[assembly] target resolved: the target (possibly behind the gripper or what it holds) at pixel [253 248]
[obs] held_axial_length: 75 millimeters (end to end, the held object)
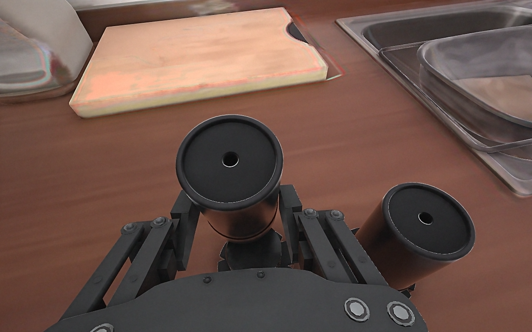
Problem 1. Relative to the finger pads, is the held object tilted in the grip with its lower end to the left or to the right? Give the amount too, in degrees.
3° right
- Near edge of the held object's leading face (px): (249, 243)
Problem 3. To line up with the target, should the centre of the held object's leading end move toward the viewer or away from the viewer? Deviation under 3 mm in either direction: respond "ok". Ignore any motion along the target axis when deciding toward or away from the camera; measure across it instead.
Toward
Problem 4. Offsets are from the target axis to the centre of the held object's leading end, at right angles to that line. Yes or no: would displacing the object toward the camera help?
Yes
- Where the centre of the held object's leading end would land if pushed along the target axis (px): (244, 216)
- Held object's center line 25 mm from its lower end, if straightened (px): (238, 189)
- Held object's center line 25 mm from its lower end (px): (240, 198)
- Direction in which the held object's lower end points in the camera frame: [-0.02, 0.43, 0.90]
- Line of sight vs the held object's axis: 15°
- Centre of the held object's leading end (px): (243, 209)
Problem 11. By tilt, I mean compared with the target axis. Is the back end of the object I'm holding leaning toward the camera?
Yes.
